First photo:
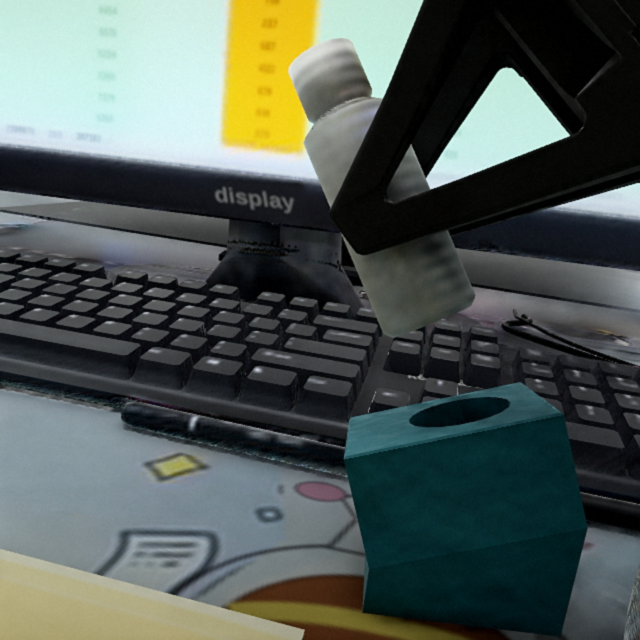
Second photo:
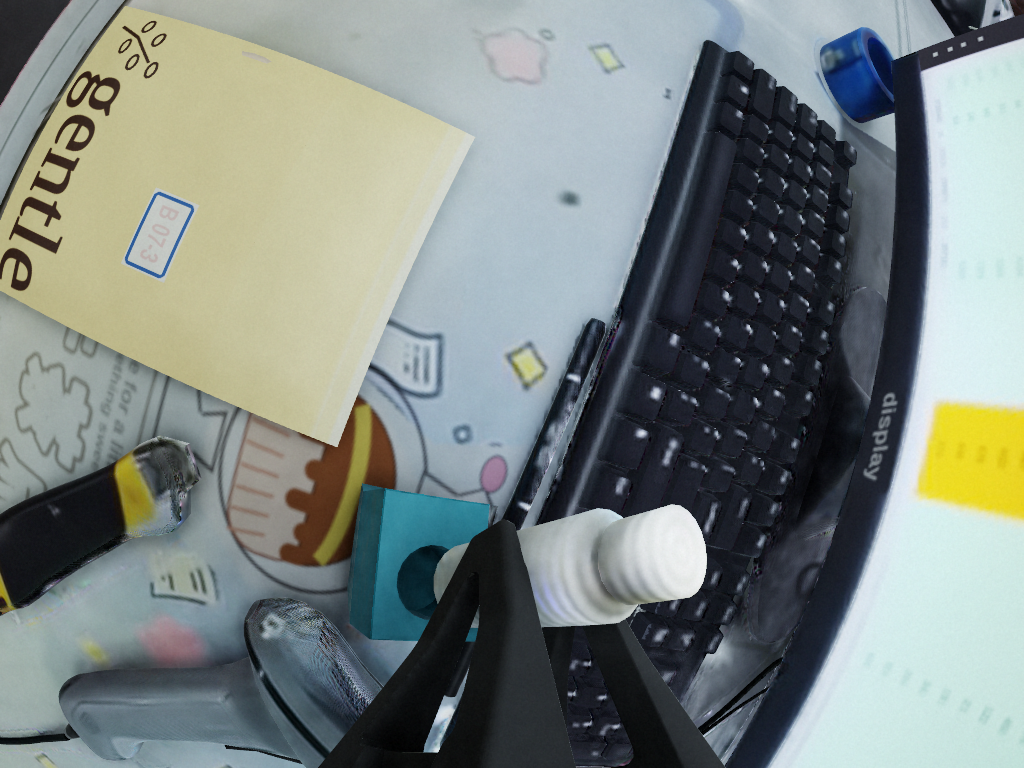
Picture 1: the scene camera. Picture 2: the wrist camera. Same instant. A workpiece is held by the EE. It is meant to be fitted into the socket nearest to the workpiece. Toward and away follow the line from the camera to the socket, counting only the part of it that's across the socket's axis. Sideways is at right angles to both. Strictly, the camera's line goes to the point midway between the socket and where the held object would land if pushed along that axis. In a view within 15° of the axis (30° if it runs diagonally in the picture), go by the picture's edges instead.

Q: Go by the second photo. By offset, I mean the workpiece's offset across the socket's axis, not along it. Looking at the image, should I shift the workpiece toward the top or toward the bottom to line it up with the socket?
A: Shift it toward the bottom of the image.
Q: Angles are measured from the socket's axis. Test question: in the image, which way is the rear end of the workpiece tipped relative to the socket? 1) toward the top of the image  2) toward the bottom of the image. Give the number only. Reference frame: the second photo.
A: 1
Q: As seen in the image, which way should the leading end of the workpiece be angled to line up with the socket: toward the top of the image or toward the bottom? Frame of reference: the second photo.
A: top
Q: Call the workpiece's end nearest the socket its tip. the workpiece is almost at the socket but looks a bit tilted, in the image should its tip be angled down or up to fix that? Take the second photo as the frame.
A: its tip should be angled up.
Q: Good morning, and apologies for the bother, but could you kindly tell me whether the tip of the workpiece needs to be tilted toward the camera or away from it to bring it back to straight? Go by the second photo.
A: Away
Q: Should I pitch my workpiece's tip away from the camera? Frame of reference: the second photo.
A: Yes.
